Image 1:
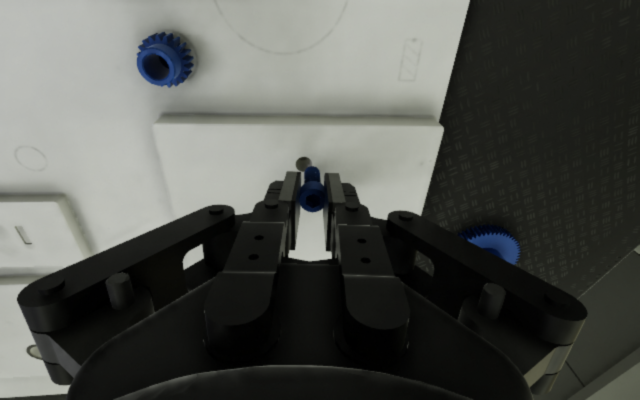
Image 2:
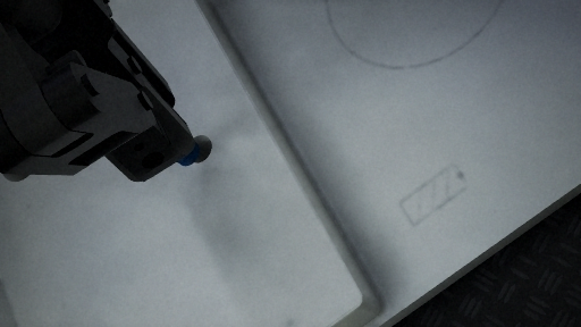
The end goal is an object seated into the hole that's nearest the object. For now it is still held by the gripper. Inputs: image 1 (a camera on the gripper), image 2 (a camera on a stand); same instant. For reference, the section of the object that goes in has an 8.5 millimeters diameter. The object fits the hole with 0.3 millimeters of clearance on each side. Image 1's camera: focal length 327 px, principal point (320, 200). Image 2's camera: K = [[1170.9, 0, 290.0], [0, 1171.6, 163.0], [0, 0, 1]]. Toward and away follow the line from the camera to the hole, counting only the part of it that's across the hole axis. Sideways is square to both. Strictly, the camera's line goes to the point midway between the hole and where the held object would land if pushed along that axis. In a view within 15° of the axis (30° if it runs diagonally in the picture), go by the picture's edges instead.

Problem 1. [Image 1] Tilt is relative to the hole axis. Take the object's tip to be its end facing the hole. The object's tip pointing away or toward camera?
away
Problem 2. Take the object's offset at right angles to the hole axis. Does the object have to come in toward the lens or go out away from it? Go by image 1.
in
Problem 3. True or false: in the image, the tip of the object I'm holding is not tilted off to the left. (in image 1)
True
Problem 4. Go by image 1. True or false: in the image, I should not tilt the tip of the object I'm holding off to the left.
False
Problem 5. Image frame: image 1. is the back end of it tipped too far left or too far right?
left
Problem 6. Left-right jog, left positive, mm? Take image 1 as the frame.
3.8 mm
